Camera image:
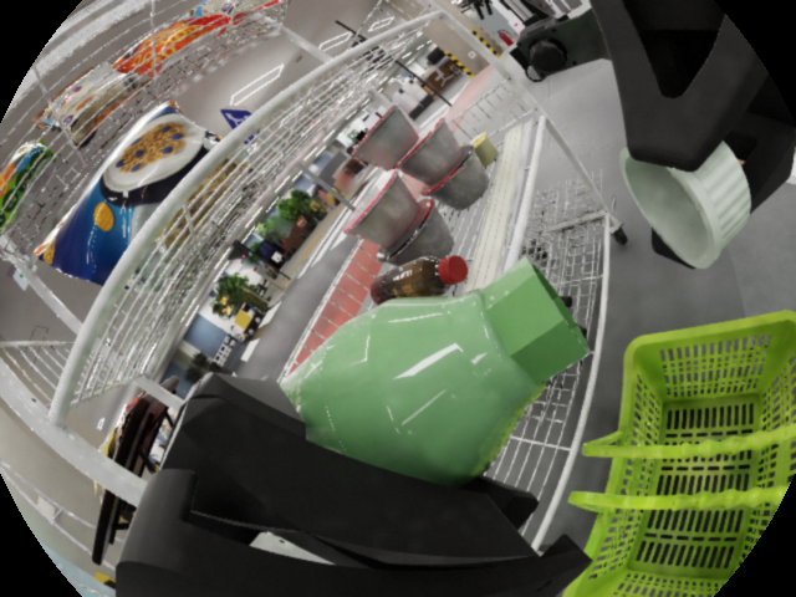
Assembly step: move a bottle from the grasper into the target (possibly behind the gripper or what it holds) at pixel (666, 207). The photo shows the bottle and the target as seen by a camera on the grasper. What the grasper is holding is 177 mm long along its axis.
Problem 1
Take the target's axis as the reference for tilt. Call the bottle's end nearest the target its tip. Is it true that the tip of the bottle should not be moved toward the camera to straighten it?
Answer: Yes
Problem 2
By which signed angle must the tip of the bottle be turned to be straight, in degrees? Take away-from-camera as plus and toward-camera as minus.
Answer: +2°
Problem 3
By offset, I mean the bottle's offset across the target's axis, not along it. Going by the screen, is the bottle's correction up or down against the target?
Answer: The correction is up on the screen.
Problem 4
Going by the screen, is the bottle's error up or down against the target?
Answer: The error is down on the screen.
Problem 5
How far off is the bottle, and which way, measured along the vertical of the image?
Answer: 1.9 mm toward the bottom
